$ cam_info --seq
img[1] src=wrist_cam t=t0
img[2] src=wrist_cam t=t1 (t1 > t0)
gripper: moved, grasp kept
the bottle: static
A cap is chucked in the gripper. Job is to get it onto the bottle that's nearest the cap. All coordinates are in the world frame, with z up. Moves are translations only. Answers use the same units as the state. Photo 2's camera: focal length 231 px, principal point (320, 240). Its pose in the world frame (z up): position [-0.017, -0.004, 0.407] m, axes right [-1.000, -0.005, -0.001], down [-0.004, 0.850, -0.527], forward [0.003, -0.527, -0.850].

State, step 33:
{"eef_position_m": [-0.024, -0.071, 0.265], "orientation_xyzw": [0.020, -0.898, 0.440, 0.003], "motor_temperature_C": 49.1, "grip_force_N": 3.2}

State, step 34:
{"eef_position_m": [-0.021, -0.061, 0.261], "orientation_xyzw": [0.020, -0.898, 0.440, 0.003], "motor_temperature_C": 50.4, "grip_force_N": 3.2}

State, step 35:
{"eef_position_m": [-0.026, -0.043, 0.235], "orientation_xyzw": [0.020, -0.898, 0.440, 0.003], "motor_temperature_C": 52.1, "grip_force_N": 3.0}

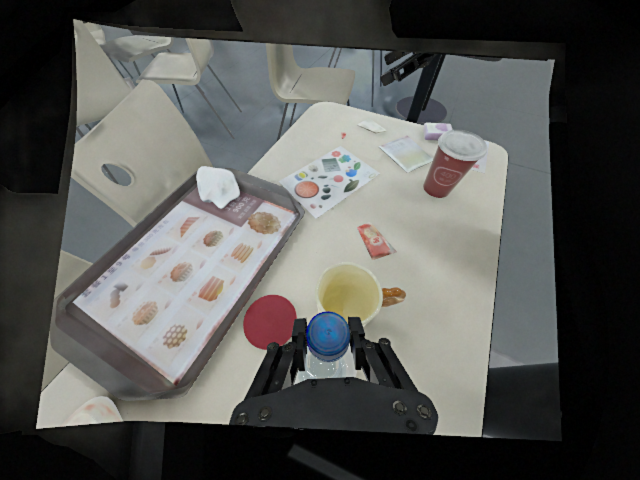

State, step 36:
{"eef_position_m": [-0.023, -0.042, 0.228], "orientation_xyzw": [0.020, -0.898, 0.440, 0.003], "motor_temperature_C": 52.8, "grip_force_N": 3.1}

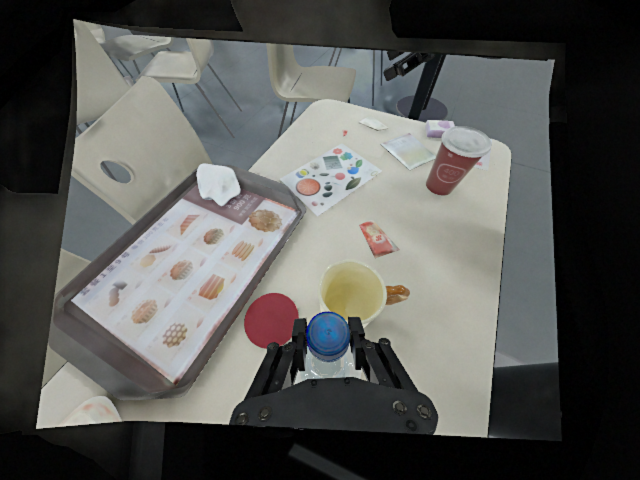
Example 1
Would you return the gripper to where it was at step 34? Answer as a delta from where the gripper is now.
[0.002, -0.019, 0.033]
